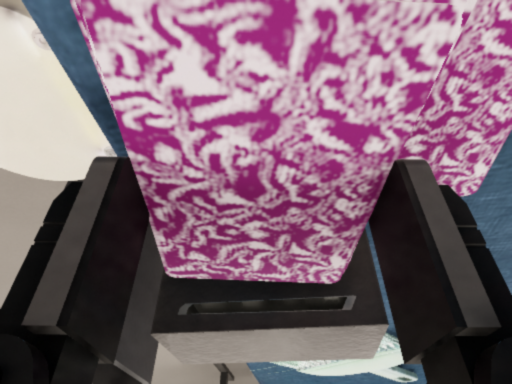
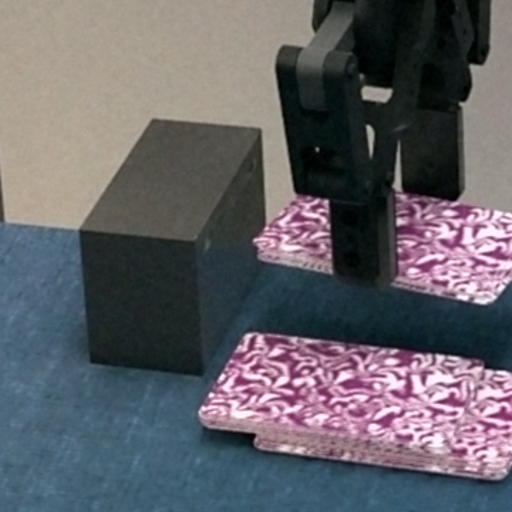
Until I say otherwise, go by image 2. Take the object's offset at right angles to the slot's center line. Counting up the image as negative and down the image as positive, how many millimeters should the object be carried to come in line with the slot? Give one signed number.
-2.0 mm
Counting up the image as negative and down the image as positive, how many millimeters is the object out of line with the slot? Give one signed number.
+2.0 mm
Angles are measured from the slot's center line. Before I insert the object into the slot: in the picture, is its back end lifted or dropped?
Dropped
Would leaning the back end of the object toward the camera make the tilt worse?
Yes
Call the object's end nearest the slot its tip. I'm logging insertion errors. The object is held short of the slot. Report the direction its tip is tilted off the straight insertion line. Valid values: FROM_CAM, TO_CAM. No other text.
FROM_CAM
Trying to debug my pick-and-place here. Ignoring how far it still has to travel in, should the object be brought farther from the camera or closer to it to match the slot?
Closer
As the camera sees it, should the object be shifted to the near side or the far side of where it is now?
the near side
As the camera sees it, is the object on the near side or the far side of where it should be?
the far side
